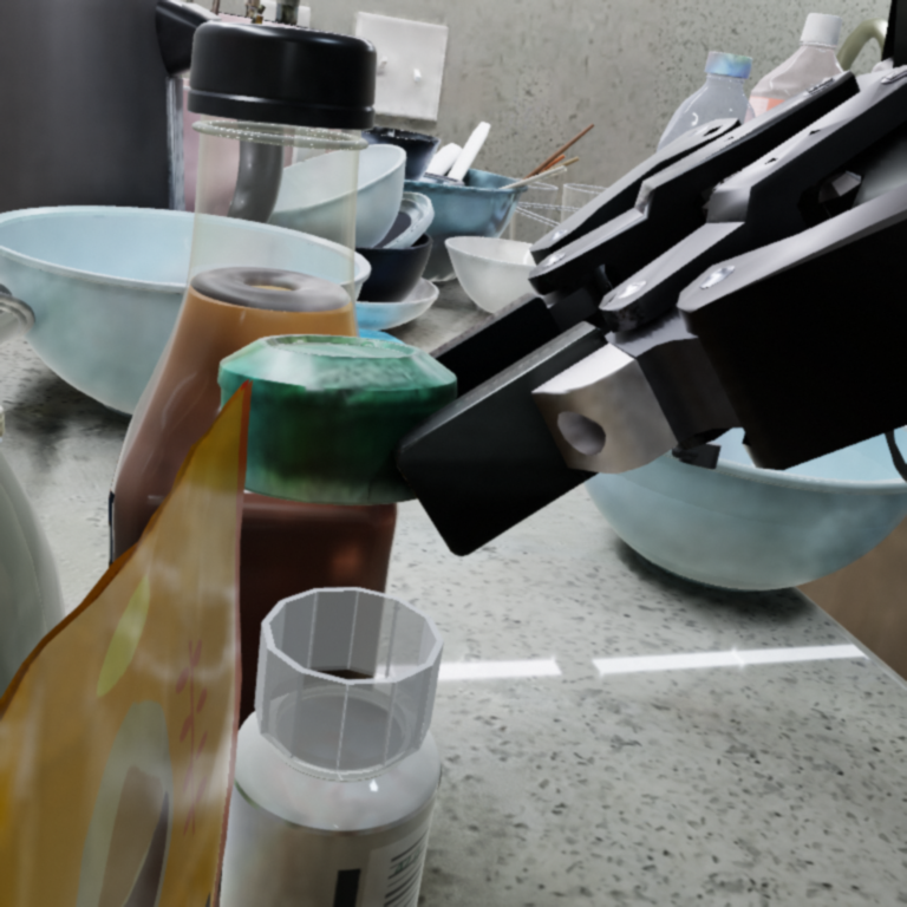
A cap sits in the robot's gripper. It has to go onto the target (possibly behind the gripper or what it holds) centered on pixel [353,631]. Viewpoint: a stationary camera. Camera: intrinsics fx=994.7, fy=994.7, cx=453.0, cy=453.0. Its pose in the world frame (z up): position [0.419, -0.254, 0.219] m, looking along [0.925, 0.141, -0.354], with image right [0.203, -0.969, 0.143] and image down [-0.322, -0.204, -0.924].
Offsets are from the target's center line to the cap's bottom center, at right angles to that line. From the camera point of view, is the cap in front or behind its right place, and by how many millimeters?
Behind, 1.4 mm
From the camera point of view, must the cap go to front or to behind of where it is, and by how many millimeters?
To front, 1.4 mm
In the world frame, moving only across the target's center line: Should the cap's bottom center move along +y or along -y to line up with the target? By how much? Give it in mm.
6.9 mm -y
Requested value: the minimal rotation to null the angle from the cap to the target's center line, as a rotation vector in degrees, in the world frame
[5, -6, 0]
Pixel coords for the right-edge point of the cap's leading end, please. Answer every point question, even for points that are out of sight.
[446, 481]
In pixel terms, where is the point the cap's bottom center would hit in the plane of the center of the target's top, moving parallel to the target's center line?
[318, 623]
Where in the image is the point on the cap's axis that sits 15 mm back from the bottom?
[338, 391]
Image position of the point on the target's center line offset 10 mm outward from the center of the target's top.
[359, 584]
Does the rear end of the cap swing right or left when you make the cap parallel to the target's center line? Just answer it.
Right
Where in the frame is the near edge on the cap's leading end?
[327, 508]
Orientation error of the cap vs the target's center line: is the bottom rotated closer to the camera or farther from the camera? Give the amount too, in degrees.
7 degrees closer
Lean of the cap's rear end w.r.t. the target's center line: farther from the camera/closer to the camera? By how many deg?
7 degrees farther
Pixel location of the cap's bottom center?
[334, 475]
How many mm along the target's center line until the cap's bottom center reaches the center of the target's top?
30.1 mm
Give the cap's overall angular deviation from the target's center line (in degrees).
8
